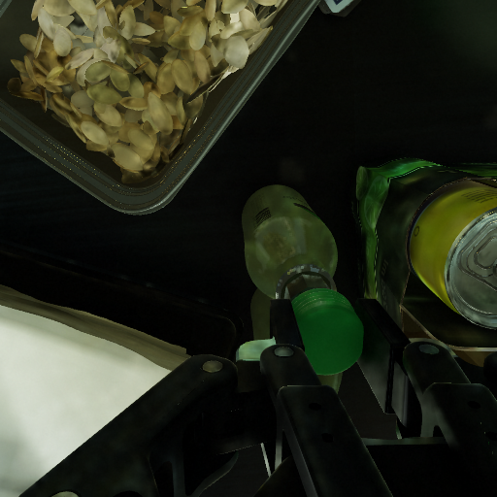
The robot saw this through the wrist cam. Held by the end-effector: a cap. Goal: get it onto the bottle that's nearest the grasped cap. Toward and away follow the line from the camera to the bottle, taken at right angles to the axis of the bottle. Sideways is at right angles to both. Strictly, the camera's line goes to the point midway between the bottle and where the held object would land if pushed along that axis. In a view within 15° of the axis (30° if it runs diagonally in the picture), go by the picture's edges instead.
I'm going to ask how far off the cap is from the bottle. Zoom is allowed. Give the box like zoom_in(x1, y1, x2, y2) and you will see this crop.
zoom_in(260, 240, 400, 380)
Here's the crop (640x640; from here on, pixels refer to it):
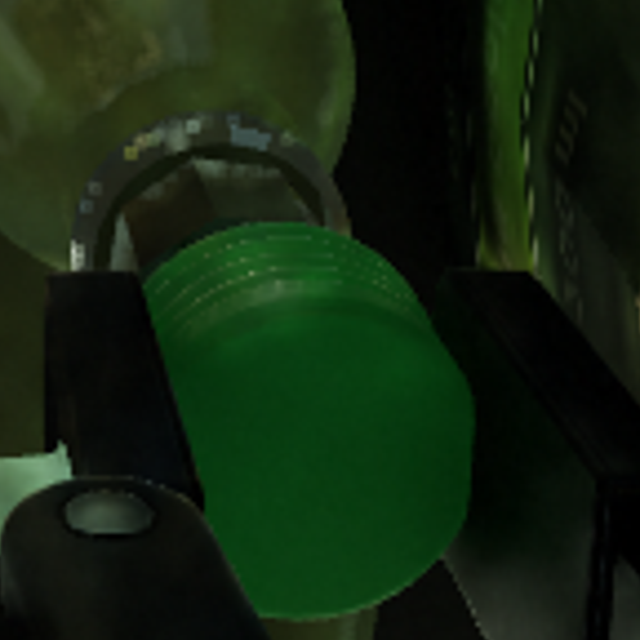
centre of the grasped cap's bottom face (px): (266, 368)
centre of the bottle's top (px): (242, 326)
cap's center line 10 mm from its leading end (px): (290, 420)
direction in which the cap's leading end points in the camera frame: [-0.04, -0.24, 0.97]
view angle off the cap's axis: 25°
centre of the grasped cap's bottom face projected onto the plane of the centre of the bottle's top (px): (241, 307)
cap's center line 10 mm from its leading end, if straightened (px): (289, 425)
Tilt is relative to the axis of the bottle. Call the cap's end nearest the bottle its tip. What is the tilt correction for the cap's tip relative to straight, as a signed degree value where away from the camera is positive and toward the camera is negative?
-2°
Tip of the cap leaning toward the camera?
No
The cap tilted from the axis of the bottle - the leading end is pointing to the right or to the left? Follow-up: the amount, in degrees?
1° left
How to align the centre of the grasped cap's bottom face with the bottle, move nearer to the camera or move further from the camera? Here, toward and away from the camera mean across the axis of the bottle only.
further
